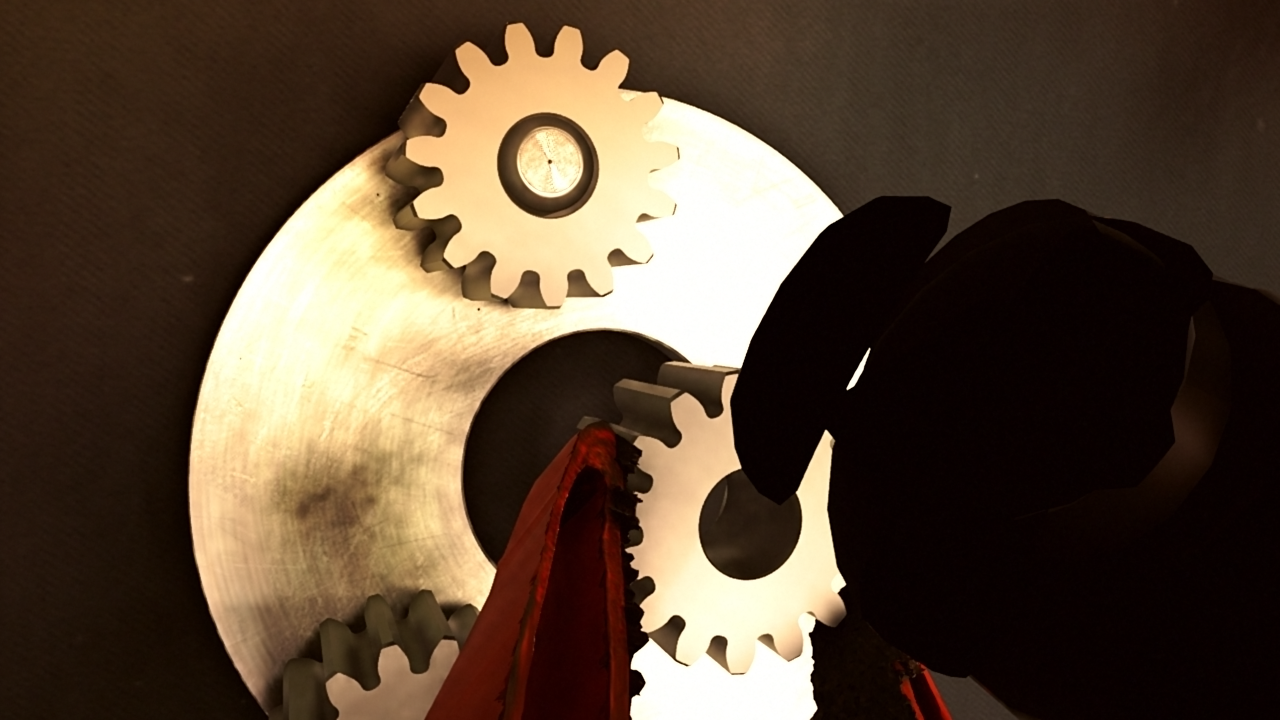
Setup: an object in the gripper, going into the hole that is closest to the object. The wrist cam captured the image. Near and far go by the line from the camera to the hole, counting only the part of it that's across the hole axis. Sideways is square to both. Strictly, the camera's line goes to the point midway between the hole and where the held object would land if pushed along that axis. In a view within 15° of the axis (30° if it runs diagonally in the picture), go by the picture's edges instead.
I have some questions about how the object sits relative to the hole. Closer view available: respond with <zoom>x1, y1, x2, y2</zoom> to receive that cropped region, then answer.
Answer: <zoom>220, 90, 830, 700</zoom>
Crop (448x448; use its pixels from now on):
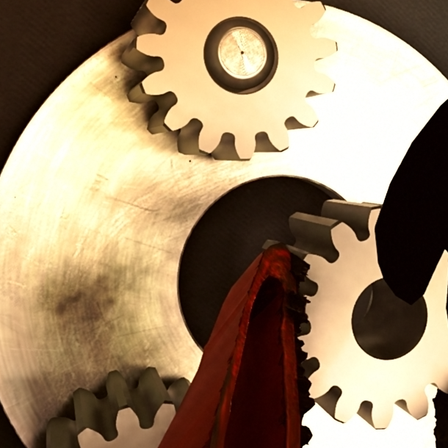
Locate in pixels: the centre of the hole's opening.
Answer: (281, 278)
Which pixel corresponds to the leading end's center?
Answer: (340, 295)
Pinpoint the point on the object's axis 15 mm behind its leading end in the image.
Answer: (368, 308)
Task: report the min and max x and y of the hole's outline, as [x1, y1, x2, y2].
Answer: [181, 176, 374, 380]
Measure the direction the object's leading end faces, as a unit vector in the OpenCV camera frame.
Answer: [-0.33, -0.05, 0.94]
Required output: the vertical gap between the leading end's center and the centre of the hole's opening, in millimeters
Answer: 22.0
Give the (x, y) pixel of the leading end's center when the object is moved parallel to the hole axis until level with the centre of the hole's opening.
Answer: (306, 278)
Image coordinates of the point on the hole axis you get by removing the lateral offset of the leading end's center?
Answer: (312, 295)
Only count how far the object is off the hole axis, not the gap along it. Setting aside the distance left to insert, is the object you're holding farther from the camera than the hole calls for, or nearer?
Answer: Farther
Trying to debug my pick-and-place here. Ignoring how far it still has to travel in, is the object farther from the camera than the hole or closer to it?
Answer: Farther
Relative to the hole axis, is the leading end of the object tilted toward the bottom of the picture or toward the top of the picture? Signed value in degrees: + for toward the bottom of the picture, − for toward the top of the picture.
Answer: 0
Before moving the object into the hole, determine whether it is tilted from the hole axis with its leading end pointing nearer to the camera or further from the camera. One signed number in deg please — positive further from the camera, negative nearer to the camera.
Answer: 1
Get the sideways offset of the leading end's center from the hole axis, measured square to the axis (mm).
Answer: 6.5
